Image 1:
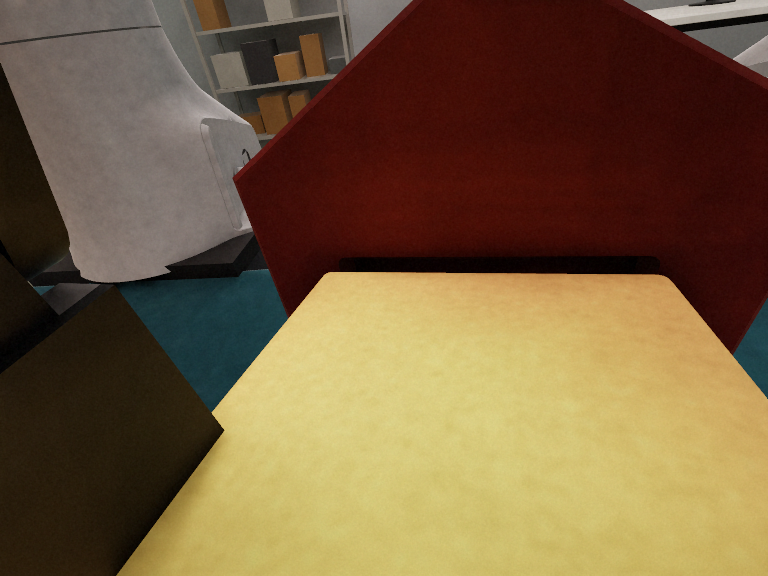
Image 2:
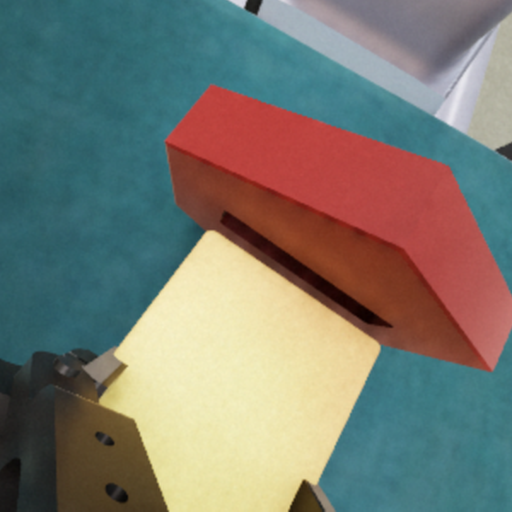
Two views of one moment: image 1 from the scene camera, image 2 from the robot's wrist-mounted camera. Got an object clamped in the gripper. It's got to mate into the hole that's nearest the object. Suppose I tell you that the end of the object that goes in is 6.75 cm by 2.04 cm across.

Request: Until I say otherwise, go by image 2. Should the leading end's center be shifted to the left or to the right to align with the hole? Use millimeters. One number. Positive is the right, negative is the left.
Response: 0.6
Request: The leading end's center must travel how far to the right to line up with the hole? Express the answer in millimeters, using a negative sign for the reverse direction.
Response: 0.6
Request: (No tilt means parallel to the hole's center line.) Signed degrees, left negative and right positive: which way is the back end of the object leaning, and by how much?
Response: +2°
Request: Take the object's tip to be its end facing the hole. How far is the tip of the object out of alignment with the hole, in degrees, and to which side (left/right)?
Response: 2 degrees, left
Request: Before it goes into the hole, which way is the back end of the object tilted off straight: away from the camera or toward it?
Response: The back end is tilted 7° toward the camera.
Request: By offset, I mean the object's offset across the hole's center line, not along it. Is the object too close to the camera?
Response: Yes.
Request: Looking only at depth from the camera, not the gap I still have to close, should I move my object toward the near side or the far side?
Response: Toward the far side.
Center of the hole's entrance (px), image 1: (481, 294)
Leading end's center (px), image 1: (476, 311)
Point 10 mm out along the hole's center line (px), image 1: (480, 323)
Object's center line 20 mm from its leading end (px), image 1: (473, 375)
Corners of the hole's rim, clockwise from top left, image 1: (336, 257), (663, 255), (635, 334), (353, 322)
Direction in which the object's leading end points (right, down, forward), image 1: [0.23, -0.50, 0.83]
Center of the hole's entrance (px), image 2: (303, 272)
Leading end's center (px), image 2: (290, 291)
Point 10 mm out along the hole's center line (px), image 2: (288, 297)
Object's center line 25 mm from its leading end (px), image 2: (251, 357)
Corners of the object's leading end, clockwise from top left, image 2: (211, 225), (384, 344), (354, 343), (203, 241)
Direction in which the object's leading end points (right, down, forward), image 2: [0.49, -0.78, 0.38]
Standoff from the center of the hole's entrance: 8.2 mm
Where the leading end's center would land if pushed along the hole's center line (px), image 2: (302, 270)
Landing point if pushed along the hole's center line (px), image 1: (476, 288)
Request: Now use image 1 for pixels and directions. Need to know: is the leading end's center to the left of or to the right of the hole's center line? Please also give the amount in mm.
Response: 1.0 mm left
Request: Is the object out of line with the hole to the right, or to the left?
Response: left
